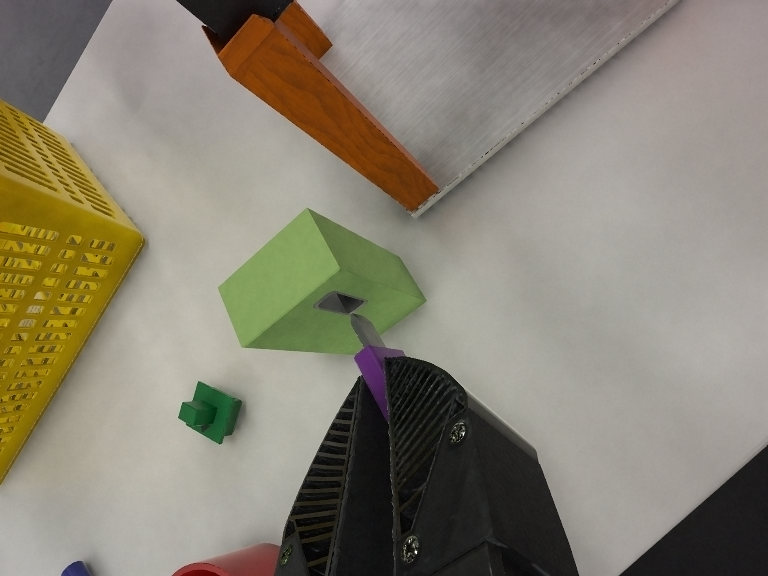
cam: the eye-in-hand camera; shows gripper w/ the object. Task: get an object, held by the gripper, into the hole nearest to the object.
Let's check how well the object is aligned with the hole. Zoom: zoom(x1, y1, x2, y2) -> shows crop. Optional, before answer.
zoom(280, 220, 420, 360)
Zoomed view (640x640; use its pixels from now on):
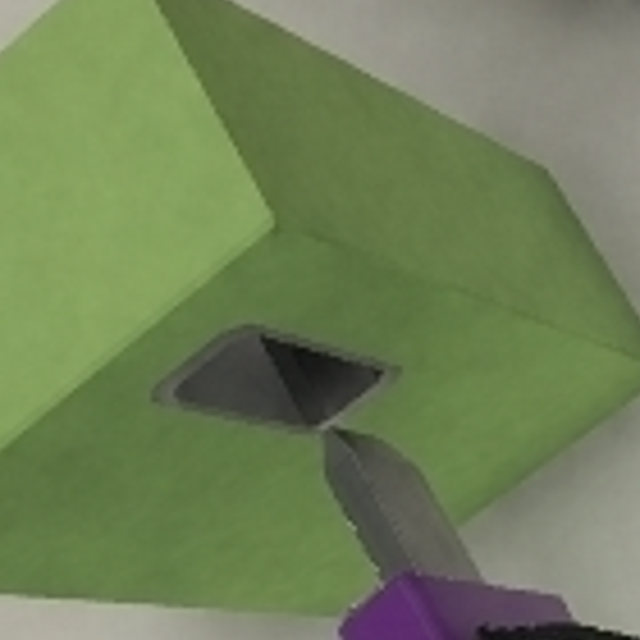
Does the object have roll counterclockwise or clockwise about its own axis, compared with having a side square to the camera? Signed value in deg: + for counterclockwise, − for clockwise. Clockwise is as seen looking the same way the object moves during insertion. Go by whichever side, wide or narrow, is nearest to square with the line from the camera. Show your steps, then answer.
Across its leading end, its midline runs from (342, 442) to (359, 427)
Square to the camera, that would run from (340, 441) to (361, 429)
So it's rolled about 26° counterclockwise
Final answer: 26
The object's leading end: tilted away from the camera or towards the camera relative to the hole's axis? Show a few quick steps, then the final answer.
Leading end at (351, 435)
20 mm back along its center line: (458, 624)
If it were straight, that would be at (458, 634)
The difference has a component of 6.8 px towards the camera
At about 3.34 px/mm, that's 6.8 / 3.34 = 2.0 mm
Its back end leans asin(2.0 / 20) = 6° that way, so its leading end points away from the camera
Final answer: Away
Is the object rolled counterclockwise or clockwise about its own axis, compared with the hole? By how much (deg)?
3° counterclockwise
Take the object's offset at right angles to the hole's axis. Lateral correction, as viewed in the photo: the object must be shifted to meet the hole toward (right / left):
Left
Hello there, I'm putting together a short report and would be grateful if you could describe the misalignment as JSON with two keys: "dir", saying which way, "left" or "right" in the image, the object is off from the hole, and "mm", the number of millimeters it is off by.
{"dir": "right", "mm": 3.1}
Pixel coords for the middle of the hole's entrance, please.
(283, 383)
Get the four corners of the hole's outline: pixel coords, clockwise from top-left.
(163, 396), (245, 330), (391, 372), (316, 430)
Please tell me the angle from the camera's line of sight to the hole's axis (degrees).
66
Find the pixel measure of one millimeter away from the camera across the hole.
4.6
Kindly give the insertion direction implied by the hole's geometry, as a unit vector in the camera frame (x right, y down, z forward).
[-0.46, -0.79, 0.39]
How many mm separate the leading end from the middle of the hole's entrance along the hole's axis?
8.9 mm
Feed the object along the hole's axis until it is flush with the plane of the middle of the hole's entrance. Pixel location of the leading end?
(306, 352)
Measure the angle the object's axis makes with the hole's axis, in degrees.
6
